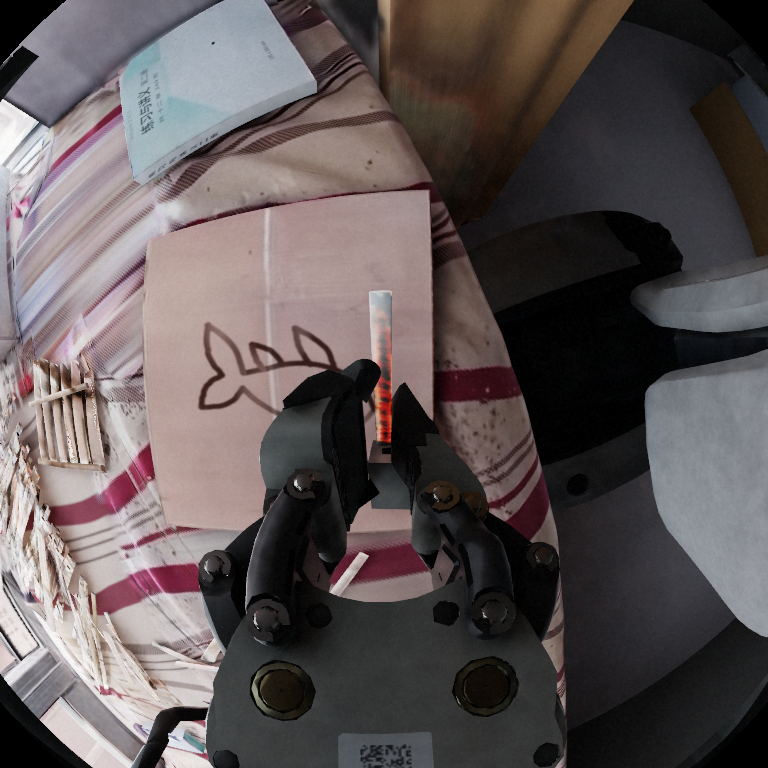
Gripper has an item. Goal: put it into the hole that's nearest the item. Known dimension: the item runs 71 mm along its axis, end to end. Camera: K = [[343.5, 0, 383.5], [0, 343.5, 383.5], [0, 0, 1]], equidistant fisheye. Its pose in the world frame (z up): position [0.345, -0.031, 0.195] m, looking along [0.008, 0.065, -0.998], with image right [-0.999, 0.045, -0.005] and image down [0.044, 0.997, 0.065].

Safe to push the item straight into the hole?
No. Swing the item's rear end 20° away from the camera, pivoting on its leading end. Move the item 3.5 mm right and 2.4 mm toward the camera. Then push it straight in.
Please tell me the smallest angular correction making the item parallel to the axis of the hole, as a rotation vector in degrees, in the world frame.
[20, 0, 1]
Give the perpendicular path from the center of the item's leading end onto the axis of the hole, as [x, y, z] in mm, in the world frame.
[-3.5, 0.8, 2.2]
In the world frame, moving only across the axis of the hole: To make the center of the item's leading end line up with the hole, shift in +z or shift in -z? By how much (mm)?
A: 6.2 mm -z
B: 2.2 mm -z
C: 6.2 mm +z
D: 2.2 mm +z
D
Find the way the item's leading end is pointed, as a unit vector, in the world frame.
[0.02, 0.78, -0.63]
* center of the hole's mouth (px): (392, 450)
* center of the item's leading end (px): (384, 445)
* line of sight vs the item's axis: 37°
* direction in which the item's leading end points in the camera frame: [0.02, 0.74, 0.68]
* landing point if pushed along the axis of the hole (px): (384, 448)
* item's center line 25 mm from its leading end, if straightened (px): (381, 391)
